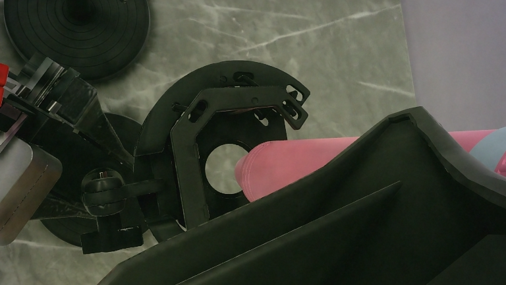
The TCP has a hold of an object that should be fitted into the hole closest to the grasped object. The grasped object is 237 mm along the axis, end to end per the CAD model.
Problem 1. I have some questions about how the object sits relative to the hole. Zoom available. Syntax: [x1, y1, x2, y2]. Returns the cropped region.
[180, 70, 320, 210]
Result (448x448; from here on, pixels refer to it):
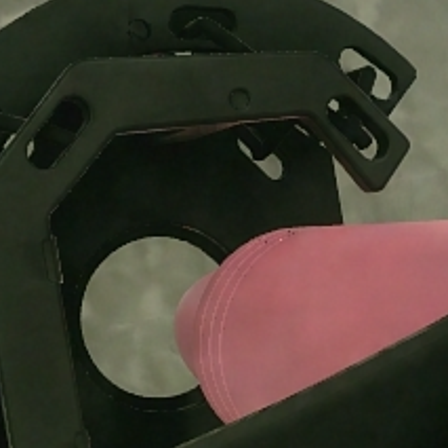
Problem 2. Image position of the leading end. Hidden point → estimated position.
(218, 326)
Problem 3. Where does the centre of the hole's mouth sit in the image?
(163, 316)
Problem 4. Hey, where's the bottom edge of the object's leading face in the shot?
(212, 377)
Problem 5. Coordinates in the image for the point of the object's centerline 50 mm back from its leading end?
(335, 346)
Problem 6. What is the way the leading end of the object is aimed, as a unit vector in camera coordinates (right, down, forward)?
[-0.32, 0.00, 0.95]
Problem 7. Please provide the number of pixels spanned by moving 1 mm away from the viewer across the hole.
5.7
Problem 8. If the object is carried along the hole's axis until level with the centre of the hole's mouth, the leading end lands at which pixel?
(203, 324)
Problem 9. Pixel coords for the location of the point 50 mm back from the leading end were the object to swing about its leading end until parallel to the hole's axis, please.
(329, 340)
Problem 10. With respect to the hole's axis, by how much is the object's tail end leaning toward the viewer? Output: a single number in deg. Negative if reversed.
-1
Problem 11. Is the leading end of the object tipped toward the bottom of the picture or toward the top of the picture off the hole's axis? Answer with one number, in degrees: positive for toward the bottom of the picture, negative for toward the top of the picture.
-1
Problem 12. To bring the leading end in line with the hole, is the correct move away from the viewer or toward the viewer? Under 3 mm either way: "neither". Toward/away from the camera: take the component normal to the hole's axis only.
Toward
